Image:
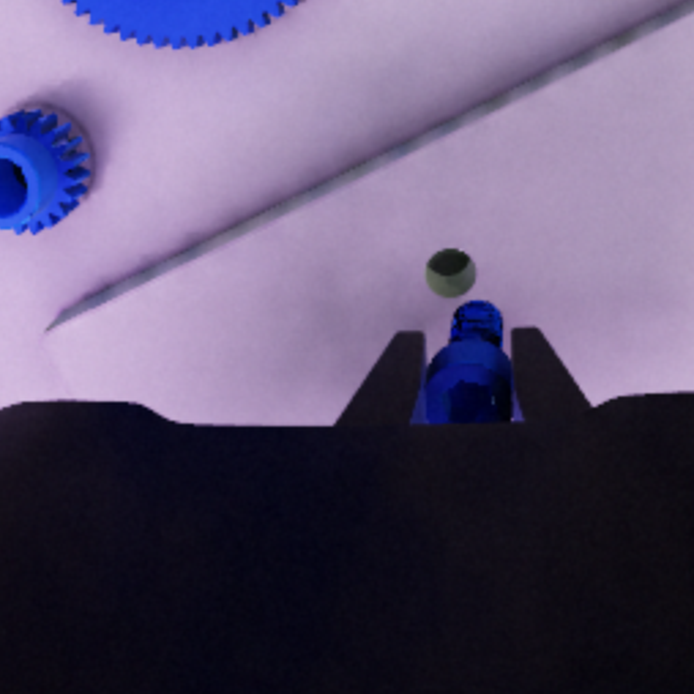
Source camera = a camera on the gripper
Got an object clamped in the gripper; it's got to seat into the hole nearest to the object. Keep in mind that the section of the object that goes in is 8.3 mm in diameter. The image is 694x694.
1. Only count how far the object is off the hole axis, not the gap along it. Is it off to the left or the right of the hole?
right
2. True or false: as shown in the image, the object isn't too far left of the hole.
True
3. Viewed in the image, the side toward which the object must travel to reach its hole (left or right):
Left
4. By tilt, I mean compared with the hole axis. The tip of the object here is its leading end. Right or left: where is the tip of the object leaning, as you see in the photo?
right
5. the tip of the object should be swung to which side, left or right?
left
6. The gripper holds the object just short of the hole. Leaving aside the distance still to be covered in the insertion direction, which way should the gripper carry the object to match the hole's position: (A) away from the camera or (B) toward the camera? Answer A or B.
B
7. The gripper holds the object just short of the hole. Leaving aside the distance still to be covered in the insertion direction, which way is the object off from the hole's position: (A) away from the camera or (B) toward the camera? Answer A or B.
A
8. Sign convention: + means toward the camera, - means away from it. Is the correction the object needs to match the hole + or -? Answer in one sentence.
The correction is +.
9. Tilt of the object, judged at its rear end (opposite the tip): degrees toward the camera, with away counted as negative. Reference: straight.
-5°
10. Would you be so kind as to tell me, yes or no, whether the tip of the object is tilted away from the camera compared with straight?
No
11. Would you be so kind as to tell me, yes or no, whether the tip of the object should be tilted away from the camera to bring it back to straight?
Yes
